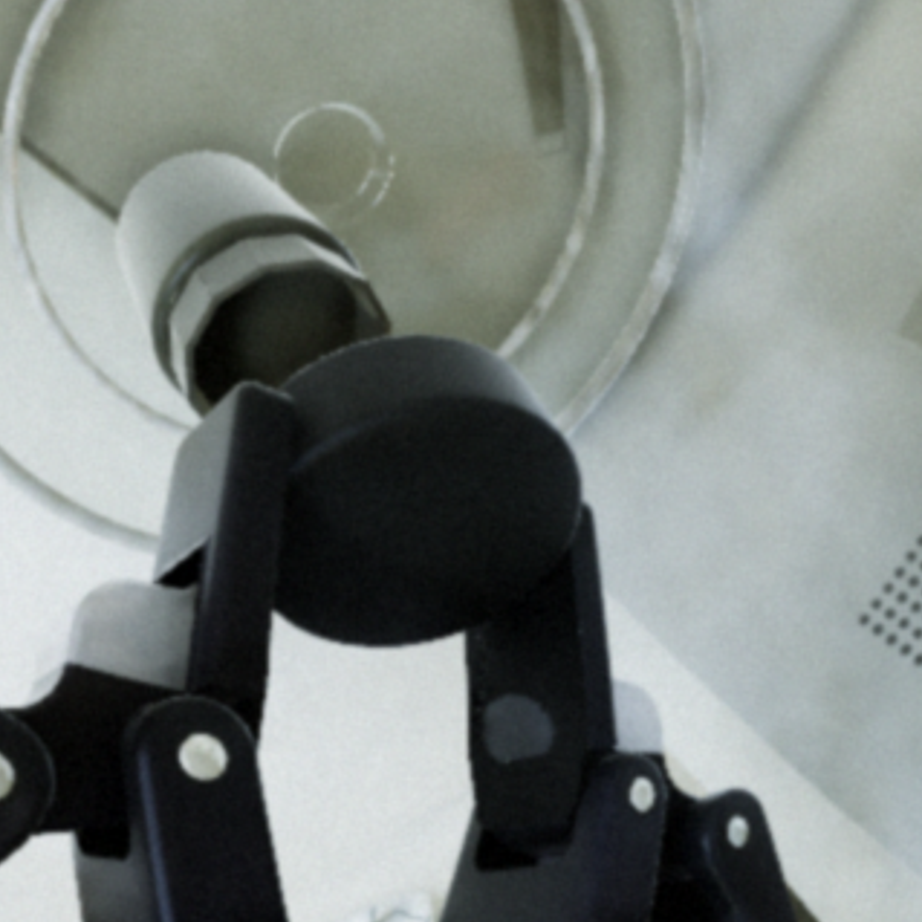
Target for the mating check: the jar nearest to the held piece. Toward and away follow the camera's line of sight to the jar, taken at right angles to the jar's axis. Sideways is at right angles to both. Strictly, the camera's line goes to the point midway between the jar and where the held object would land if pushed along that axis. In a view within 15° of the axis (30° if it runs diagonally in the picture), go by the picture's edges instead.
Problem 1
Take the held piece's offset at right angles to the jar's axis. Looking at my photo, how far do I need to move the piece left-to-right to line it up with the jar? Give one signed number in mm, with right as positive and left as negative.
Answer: -3.1 mm
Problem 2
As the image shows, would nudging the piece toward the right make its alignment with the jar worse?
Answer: Yes
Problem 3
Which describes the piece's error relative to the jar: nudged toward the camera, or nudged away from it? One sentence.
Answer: It's nudged away from the camera.
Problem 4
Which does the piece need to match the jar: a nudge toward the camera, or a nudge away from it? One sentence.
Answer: It needs a nudge toward the camera.
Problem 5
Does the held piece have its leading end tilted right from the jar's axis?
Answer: yes
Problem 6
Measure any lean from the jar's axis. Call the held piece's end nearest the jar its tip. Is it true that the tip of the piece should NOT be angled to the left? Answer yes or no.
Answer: no
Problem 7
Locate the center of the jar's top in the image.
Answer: [291, 362]
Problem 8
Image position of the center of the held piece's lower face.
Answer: [392, 461]
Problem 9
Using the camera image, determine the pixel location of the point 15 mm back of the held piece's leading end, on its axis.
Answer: [419, 534]
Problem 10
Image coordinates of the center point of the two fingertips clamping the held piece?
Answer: [400, 462]
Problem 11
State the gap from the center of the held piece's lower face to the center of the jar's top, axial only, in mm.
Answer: 33.0 mm
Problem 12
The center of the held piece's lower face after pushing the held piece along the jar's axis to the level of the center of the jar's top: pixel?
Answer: [313, 360]
